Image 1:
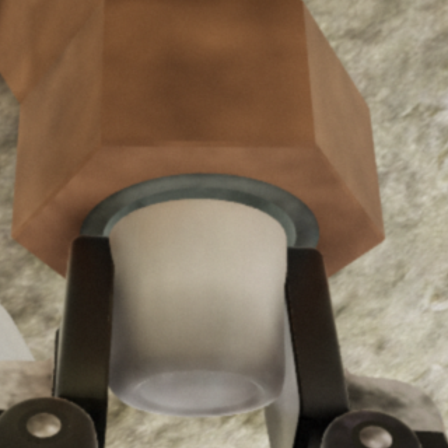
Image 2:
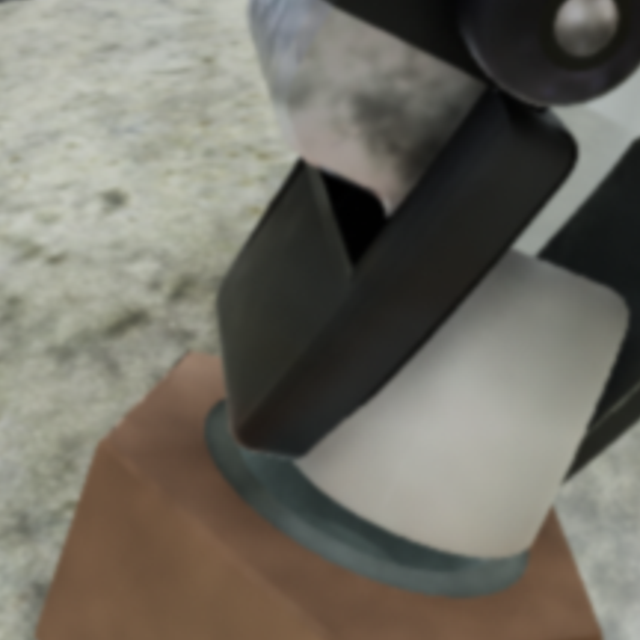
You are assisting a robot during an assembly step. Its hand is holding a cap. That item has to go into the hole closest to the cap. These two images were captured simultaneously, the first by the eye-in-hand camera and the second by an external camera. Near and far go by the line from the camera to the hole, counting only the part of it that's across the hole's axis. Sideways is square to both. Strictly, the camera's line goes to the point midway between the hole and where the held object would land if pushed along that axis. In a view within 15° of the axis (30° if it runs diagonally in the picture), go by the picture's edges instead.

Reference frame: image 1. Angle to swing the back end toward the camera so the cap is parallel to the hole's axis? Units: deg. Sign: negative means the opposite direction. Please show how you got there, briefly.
Leading end at [197, 240]
20 mm back along its center line: [197, 366]
If it were straight, that would be at [200, 361]
The difference has a component of 4.9 px away from the camera
At about 2.96 px/mm, that's 4.9 / 2.96 = 1.7 mm
Its back end leans asin(1.7 / 20) = 5° that way, so its leading end points toward the camera
So: 5

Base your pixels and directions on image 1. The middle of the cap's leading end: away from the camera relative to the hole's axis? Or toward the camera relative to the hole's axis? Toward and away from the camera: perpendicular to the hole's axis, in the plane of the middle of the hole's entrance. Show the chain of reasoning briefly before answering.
Image 1: leading end at [197, 240], hole at [199, 241]
Image 2: leading end at [411, 484], hole at [373, 479]
Let g be the gap along the axis, d the offset away from image 1's camera, and s the offset to the right in image 1
s ≈ -0.3 mm
In image 1 it looks -0.2 mm out along the axis: 0.86 g + 0.52 d = -0.2
In image 2 it looks 3.6 mm across the axis (right is positive): -0.69 d - 0.72 s = 3.6
Solving: g = 2.7 mm, d = -4.9 mm
So: Toward

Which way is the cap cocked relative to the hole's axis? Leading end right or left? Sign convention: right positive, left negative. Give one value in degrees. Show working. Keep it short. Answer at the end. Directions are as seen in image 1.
Leading end at [197, 240]
20 mm back along its center line: [197, 366]
If it were straight, that would be at [200, 361]
The difference has a component of 2.4 px left
At about 7.08 px/mm, that's 2.4 / 7.08 = 0.3 mm
Its back end leans asin(0.3 / 20) = 1° that way, so its leading end points right
So: 1
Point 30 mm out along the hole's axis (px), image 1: [203, 423]
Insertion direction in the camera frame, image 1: [-0.01, -0.87, 0.48]
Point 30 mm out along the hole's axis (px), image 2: [497, 206]
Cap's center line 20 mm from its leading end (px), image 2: [493, 292]
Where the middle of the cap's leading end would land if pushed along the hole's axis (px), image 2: [399, 507]
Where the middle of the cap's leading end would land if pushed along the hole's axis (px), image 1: [196, 224]

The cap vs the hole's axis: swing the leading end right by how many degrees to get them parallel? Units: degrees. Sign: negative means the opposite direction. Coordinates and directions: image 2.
-3
